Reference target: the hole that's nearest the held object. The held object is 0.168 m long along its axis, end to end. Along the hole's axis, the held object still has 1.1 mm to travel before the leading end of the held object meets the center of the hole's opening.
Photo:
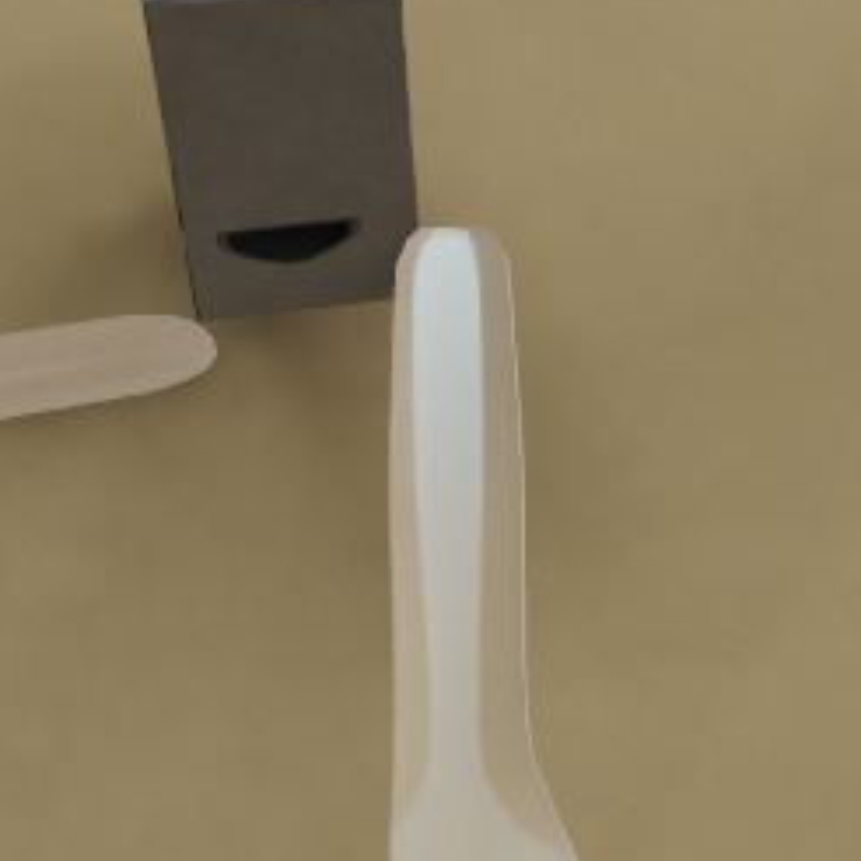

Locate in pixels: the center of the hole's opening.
(290, 244)

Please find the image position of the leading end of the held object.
(452, 228)

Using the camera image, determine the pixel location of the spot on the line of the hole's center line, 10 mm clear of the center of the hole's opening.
(302, 288)

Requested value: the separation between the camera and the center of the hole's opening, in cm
21.6 cm

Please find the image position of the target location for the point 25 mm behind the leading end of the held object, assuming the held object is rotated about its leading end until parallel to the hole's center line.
(497, 344)

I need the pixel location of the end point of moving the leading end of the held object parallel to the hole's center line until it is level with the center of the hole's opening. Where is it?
(450, 223)

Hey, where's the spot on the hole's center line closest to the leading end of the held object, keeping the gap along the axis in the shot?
(291, 248)

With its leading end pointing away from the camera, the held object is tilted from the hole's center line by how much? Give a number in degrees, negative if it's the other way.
2

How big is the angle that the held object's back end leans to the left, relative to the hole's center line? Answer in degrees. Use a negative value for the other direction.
9

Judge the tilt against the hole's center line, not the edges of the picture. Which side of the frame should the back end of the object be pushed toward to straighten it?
Right
